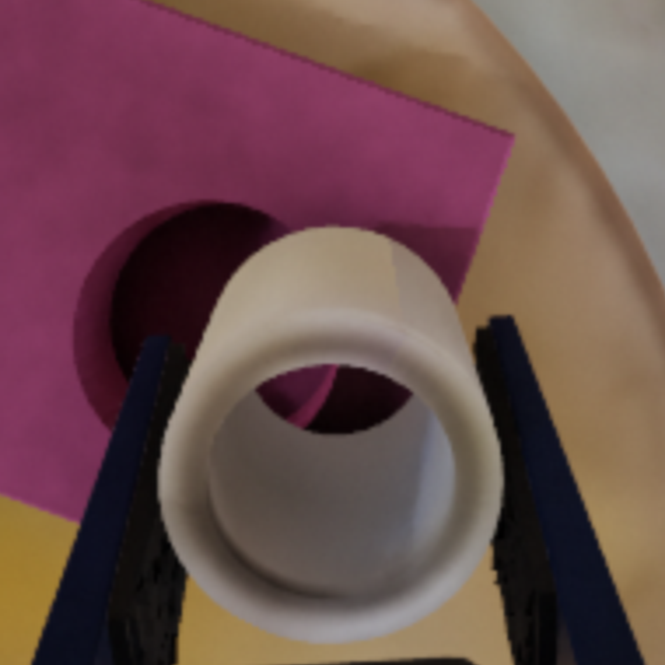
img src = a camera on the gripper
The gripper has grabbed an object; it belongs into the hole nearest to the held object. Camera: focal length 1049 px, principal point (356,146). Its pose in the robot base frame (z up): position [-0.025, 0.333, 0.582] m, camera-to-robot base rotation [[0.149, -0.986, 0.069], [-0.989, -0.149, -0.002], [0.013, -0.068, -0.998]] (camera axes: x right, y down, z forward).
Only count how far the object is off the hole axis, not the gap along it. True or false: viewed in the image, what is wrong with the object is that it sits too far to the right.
True

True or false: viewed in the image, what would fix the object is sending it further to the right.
False

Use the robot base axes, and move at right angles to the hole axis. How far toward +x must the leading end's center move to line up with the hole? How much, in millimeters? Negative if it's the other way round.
-1.5

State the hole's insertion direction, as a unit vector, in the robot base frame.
[0.00, 0.00, -1.00]

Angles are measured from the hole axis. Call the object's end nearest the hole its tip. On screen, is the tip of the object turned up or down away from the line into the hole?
up

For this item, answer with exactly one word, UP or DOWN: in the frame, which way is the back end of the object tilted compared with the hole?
DOWN

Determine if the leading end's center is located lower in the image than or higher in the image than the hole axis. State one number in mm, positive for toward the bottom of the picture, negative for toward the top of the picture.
1.8

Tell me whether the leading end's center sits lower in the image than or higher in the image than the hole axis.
Lower

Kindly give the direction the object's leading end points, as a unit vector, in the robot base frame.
[0.23, 0.03, -0.97]

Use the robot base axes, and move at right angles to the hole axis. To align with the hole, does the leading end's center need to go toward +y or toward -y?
+y

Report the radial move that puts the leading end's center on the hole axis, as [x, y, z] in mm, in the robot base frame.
[-1.5, 22.0, 0.0]
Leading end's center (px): (335,348)
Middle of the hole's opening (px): (207,334)
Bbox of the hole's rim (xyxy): [72, 200, 341, 471]
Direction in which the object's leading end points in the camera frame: [-0.01, -0.16, 0.99]
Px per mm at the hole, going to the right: 5.9
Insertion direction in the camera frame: [-0.01, 0.07, 1.00]
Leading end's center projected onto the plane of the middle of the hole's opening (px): (335,345)
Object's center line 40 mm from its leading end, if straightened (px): (332,387)
